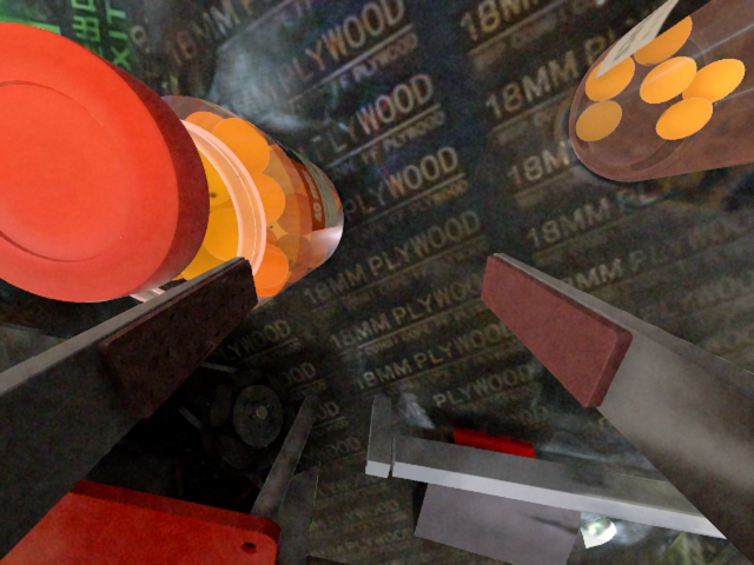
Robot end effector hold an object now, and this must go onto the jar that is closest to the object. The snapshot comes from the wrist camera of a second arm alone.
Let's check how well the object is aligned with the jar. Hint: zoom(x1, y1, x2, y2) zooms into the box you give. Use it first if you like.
zoom(0, 0, 460, 460)
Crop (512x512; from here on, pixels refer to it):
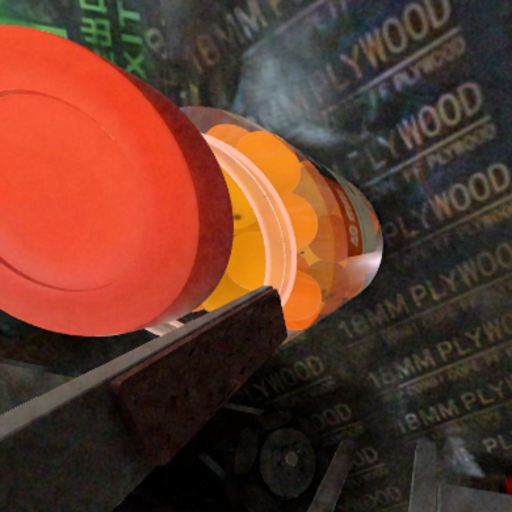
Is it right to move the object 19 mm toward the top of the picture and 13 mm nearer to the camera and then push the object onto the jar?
No. That move goes the wrong way. Swing the object's tail end 3° toward the bottom of the picture and 4° further from the camera, pivoting on its leading end. Move the object 19 mm toward the bottom of the picture and 13 mm nearer to the camera. Then push it straight on.
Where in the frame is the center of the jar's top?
[168, 245]
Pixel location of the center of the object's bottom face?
[106, 207]
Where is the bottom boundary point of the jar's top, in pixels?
[190, 344]
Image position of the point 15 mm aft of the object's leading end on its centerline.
[68, 201]
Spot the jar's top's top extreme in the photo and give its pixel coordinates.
[141, 122]
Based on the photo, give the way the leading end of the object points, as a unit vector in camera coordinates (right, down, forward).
[-0.01, -0.22, 0.98]
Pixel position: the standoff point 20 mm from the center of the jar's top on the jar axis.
[130, 246]
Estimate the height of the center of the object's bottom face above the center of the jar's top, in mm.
15
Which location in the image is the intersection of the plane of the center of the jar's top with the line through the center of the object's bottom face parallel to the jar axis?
[138, 210]
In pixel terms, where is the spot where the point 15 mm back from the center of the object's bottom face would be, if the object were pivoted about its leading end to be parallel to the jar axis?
[66, 203]
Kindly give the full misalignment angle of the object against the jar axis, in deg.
6
